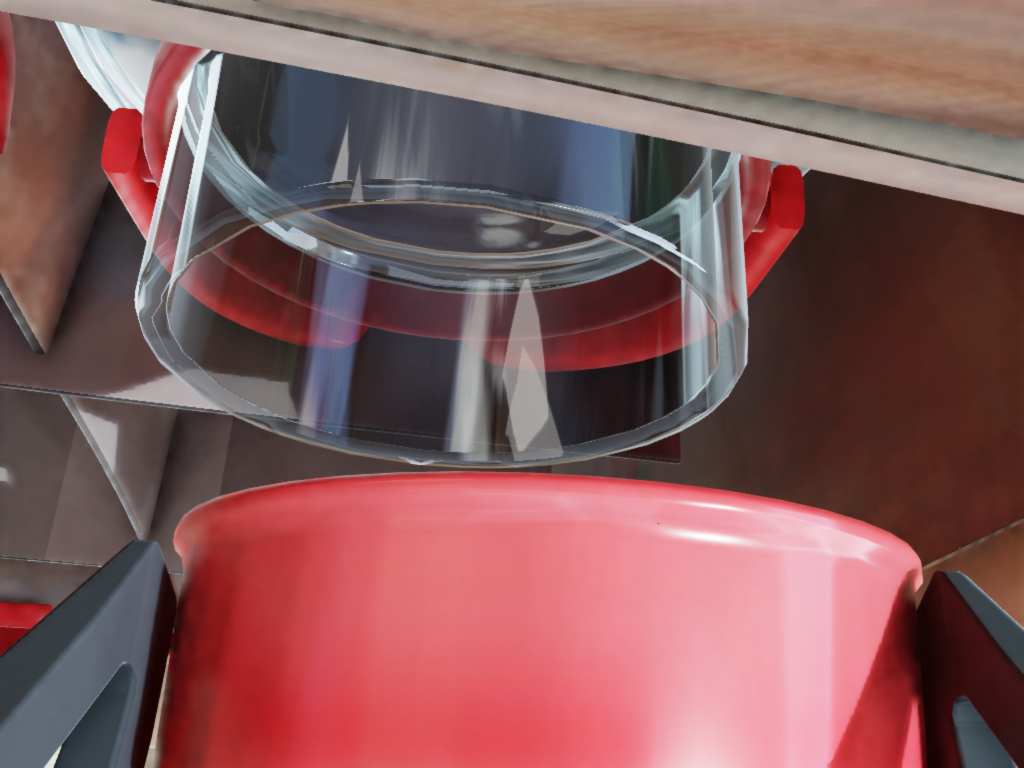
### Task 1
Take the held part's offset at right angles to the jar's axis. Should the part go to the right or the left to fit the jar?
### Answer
It should go to the left.
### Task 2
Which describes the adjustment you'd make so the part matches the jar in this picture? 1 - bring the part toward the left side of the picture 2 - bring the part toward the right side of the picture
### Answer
1
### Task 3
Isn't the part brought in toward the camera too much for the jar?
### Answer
No
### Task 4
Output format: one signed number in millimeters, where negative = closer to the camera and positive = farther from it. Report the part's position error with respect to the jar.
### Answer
3
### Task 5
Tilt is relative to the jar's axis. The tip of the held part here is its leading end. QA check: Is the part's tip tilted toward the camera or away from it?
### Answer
The tip is tilted 4° toward the camera.
